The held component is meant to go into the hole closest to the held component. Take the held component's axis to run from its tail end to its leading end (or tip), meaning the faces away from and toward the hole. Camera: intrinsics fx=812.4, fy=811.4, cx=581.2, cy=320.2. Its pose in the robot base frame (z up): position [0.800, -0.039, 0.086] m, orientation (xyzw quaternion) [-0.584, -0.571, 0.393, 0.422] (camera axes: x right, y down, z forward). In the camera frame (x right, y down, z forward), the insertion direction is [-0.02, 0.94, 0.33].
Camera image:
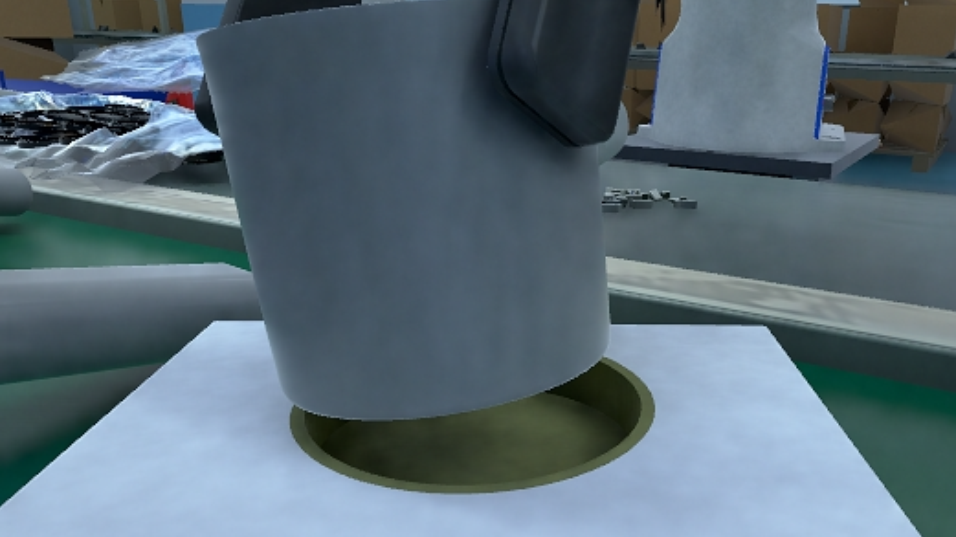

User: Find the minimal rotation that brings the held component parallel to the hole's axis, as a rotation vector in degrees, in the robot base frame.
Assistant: [-7, 4, 0]
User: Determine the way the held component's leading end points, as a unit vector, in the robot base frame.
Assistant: [0.07, 0.12, -0.99]
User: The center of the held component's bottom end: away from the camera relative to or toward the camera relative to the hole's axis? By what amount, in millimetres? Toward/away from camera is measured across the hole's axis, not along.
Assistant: 0 mm
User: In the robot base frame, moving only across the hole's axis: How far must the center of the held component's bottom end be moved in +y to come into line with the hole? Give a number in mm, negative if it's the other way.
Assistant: 4
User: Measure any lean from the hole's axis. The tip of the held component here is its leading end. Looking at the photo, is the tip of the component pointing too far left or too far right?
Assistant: It's pointing too far right.
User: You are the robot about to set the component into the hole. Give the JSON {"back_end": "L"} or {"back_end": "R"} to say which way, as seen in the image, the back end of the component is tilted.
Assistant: {"back_end": "L"}
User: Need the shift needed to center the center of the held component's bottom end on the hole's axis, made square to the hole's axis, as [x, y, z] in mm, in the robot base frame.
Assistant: [-0.9, 4.3, 0.0]
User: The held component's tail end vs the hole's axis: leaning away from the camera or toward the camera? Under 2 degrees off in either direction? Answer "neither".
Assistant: Away
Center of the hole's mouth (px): [477, 399]
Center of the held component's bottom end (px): [450, 358]
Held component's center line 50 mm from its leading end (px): [403, 50]
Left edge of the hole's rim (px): [306, 405]
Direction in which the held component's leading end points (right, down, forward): [0.10, 0.96, 0.27]
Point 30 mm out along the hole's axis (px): [473, 231]
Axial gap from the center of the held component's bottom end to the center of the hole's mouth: 8 mm
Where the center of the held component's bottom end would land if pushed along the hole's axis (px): [452, 401]
